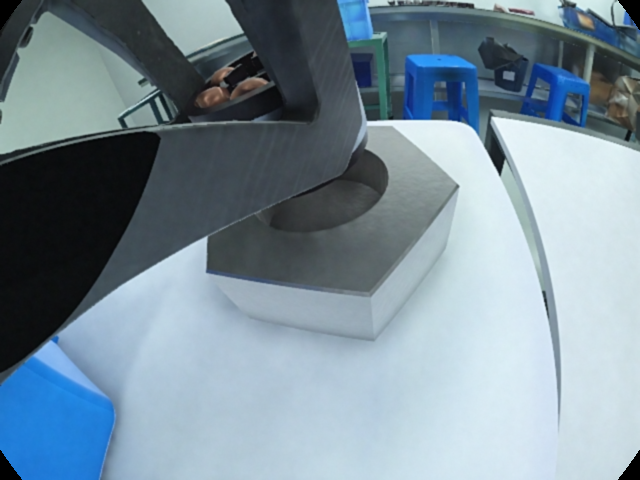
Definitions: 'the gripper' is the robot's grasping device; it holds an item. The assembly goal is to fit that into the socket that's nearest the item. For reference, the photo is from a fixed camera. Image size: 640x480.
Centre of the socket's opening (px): (317, 179)
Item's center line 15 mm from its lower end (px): (274, 97)
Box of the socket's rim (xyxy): [251, 144, 388, 232]
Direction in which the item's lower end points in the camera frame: [0.32, 0.49, 0.81]
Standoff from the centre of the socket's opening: 10.8 mm
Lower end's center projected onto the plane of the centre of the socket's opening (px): (309, 179)
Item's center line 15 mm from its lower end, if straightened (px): (283, 91)
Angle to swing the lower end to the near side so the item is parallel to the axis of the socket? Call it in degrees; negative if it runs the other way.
8
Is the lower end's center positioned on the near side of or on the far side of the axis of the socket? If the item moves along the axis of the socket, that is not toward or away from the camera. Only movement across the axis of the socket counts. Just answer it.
Far side
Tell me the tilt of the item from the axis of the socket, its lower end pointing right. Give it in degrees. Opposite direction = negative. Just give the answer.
8
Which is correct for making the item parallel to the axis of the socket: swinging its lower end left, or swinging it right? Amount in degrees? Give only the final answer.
8° left
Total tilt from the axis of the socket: 11°
